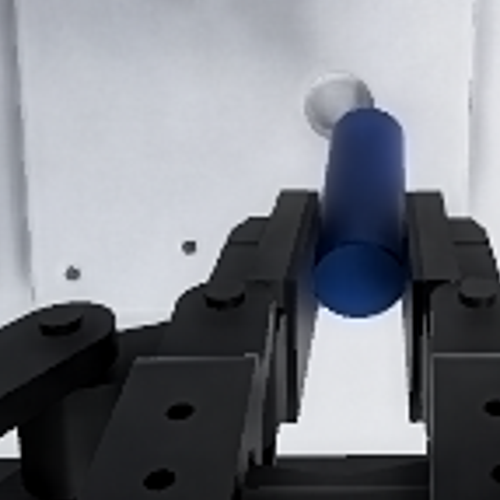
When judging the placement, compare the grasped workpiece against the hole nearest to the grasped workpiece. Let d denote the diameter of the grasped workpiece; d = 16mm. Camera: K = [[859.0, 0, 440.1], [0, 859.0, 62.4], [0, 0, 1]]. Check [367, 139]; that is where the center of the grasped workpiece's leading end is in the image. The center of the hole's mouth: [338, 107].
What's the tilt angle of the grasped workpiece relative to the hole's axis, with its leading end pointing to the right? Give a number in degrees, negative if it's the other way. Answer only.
+1
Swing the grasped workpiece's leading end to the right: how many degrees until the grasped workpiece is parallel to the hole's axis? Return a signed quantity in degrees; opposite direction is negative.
-1
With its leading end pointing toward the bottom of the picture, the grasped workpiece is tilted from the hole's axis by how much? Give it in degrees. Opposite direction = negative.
-12
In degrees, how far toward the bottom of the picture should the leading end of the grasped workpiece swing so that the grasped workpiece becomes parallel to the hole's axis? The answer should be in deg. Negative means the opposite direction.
+12
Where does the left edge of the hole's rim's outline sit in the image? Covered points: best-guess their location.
[303, 108]
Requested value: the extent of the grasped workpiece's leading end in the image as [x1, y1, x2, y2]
[331, 106, 404, 171]
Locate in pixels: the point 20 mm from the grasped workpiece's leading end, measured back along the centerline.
[364, 188]
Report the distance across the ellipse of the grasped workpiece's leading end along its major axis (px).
74 px
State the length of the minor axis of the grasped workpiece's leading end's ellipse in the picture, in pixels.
64 px
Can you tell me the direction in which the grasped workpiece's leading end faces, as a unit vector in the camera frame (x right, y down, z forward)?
[-0.05, -0.40, 0.92]
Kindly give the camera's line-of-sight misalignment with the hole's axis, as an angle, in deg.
15°
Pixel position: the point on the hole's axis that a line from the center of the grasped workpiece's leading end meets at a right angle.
[332, 139]
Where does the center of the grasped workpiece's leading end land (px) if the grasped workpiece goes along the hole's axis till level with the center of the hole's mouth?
[369, 107]
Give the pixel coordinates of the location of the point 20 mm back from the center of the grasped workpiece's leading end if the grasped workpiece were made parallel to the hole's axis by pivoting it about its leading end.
[365, 168]
